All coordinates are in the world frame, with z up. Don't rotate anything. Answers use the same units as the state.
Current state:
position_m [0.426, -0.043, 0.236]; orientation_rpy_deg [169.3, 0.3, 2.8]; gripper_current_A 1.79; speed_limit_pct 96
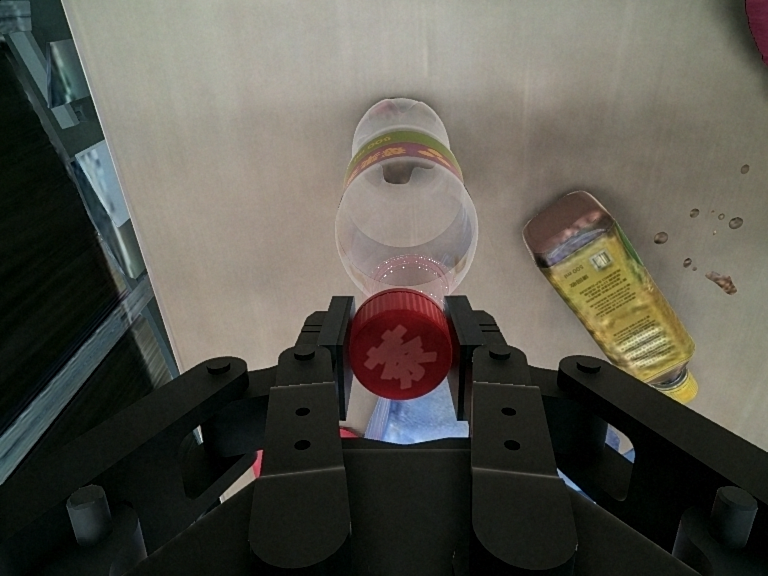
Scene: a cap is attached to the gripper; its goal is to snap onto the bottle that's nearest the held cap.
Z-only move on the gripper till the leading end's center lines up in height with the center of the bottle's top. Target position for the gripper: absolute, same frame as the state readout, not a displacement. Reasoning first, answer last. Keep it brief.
Now at [0.426, -0.043, 0.236]
Move by [0.000, 0.000, -0.005]
x: 0.426 + 0.000 = 0.426
y: -0.043 + 0.000 = -0.043
z: 0.236 - 0.005 = 0.231
=> [0.426, -0.043, 0.231]
